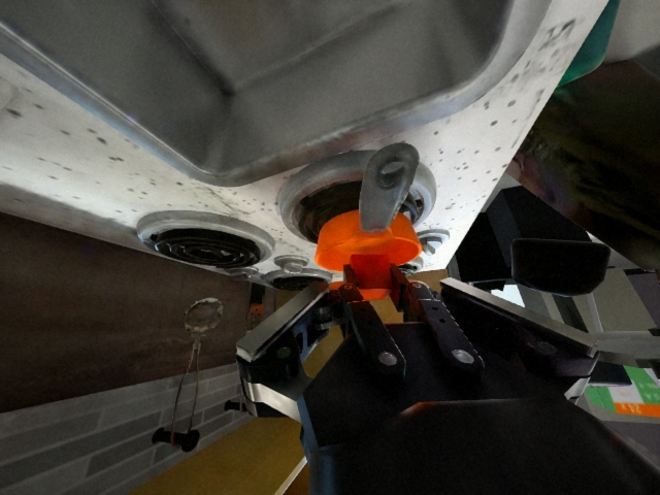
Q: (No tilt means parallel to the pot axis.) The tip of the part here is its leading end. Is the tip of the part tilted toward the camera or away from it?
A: away

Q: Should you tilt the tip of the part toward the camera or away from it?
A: toward
